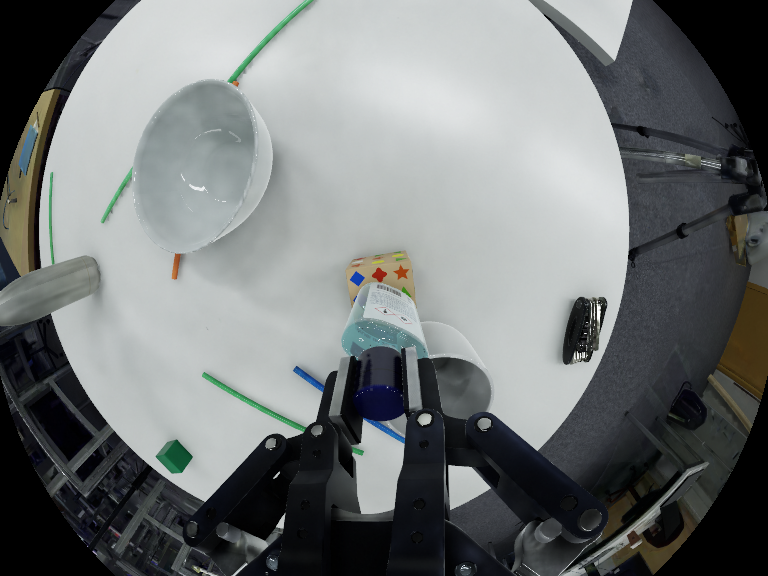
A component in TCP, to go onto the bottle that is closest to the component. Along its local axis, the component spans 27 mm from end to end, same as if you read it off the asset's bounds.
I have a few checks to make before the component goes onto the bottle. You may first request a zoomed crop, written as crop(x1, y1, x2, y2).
crop(320, 320, 430, 430)
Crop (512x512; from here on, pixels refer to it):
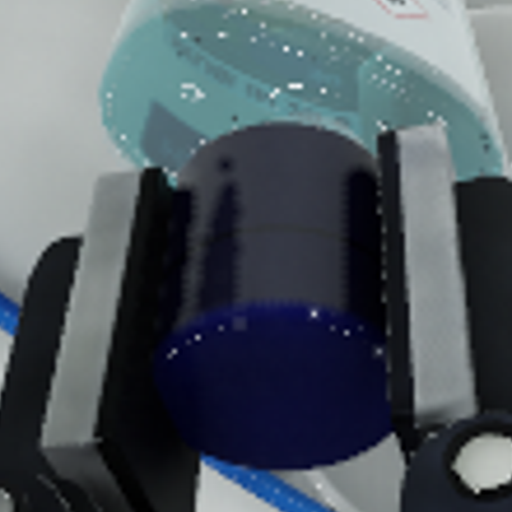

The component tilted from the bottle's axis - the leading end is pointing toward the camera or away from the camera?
toward

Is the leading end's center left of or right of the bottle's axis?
left

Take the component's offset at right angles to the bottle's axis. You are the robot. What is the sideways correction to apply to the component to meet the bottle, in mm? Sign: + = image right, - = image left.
+2.1 mm

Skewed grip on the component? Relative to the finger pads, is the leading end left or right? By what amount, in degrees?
0°

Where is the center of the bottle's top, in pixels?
(304, 174)

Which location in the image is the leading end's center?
(284, 206)

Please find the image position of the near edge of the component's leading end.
(287, 119)

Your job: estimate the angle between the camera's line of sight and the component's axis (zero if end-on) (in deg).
42°

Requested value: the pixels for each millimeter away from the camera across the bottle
7.8

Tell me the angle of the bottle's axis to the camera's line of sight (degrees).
29°

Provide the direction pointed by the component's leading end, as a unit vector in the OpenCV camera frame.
[0.01, -0.44, 0.90]

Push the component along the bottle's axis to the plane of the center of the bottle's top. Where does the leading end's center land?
(285, 177)

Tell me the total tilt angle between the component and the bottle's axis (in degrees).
11°
